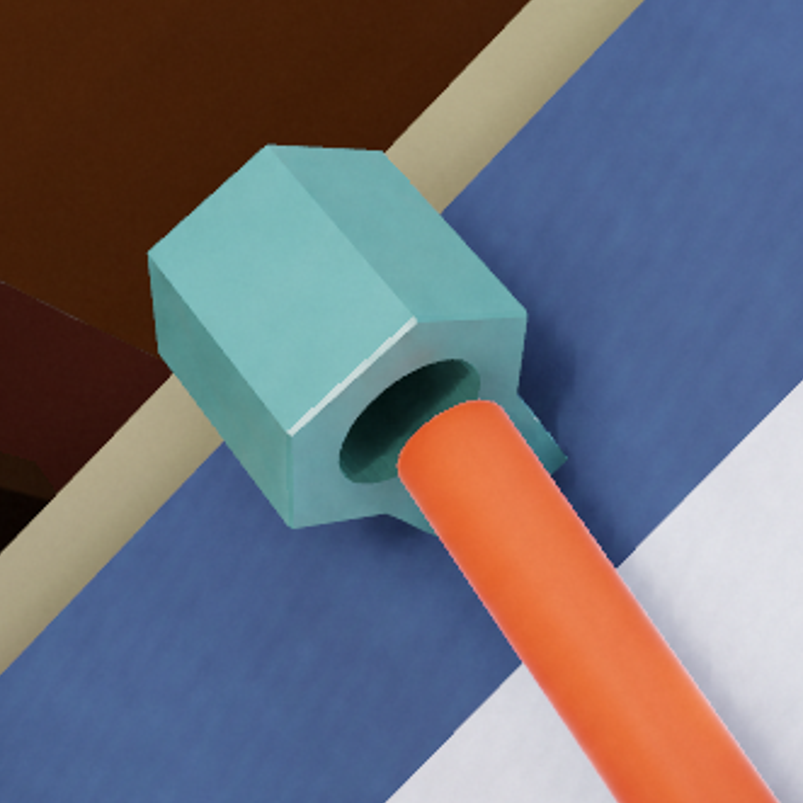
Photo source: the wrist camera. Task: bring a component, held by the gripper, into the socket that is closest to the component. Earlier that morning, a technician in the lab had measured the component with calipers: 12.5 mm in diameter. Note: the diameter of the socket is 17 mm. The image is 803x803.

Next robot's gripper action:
Swing the component's tail end 5° to the right and 3° toward the viewer, pivoting on its leading end. Move the component 1.9 mm to the left and 3.7 mm toward the viewer. Then guide it straight in.
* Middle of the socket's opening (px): (410, 422)
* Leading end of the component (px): (446, 436)
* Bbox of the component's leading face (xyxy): [393, 395, 498, 476]
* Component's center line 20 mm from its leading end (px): (552, 590)
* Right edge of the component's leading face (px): (496, 400)
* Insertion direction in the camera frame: [-0.60, -0.65, 0.46]
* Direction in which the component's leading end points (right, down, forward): [-0.55, -0.72, 0.42]
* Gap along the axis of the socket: 1.8 mm
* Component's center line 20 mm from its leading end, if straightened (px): (563, 576)
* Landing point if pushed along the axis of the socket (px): (436, 424)
